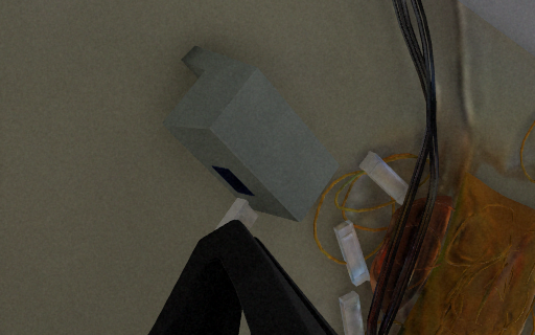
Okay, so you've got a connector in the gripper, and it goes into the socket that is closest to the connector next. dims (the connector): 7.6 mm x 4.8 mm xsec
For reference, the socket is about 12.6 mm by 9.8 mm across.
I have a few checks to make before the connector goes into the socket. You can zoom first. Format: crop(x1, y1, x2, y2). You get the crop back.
crop(170, 120, 330, 280)
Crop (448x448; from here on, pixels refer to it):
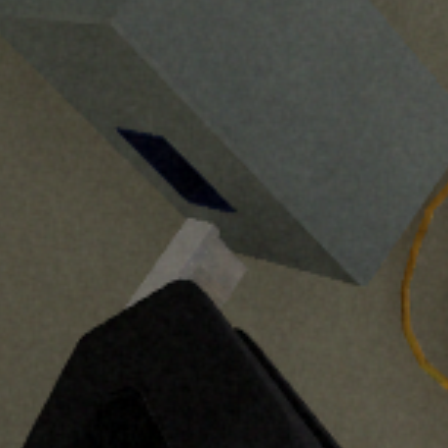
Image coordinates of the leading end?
(221, 240)
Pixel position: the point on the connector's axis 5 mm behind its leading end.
(195, 278)
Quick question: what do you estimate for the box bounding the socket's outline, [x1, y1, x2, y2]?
[118, 130, 235, 211]
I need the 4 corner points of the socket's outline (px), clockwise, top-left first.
(118, 130), (164, 139), (235, 211), (187, 200)
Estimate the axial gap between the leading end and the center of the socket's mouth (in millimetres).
4.8
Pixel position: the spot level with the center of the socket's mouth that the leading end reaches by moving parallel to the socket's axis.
(246, 205)
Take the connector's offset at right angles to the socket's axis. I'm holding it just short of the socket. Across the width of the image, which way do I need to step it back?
To the left.
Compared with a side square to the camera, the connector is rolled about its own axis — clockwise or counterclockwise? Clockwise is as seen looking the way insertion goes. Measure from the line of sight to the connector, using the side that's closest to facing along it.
clockwise
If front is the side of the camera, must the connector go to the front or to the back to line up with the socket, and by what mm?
To the back, 5.8 mm.
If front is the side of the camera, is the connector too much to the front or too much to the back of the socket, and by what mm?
Too much to the front, 5.8 mm.
